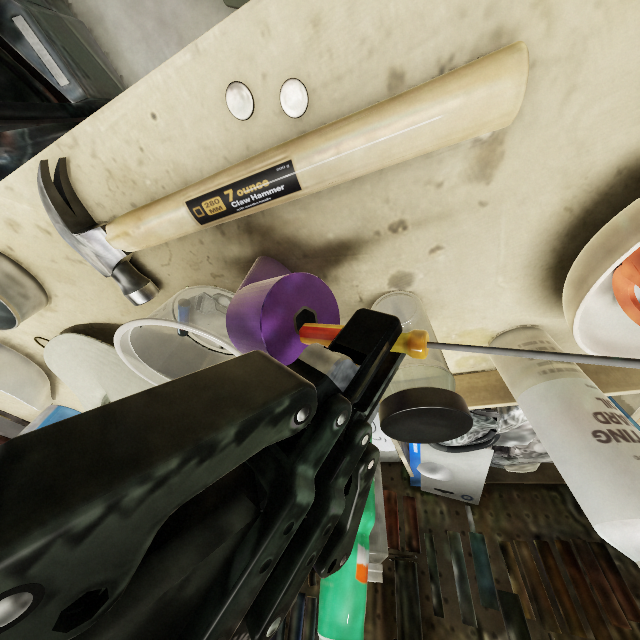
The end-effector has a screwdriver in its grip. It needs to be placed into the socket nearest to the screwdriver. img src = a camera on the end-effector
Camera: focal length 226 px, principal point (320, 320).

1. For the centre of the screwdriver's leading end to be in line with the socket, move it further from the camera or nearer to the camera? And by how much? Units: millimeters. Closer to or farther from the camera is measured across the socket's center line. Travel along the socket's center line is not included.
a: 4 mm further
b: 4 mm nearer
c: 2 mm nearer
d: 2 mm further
d

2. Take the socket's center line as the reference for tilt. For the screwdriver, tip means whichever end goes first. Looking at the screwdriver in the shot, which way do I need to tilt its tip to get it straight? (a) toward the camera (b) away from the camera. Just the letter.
b

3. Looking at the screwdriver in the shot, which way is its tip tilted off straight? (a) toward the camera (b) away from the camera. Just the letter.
a

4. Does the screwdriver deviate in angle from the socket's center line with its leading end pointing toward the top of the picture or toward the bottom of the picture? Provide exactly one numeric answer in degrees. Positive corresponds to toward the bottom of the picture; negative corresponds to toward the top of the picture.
0

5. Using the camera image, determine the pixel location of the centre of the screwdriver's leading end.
(304, 333)

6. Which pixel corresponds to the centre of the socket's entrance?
(306, 321)

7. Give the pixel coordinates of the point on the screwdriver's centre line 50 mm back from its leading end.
(398, 342)

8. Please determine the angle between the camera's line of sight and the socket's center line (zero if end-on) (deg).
38 degrees

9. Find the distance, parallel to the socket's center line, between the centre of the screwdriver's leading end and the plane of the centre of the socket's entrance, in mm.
2 mm

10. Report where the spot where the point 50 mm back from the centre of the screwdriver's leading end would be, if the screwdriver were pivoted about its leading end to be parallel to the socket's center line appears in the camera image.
(385, 341)

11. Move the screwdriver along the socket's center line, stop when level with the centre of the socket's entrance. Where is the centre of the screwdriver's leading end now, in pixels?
(302, 333)

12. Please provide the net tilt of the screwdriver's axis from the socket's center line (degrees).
14 degrees
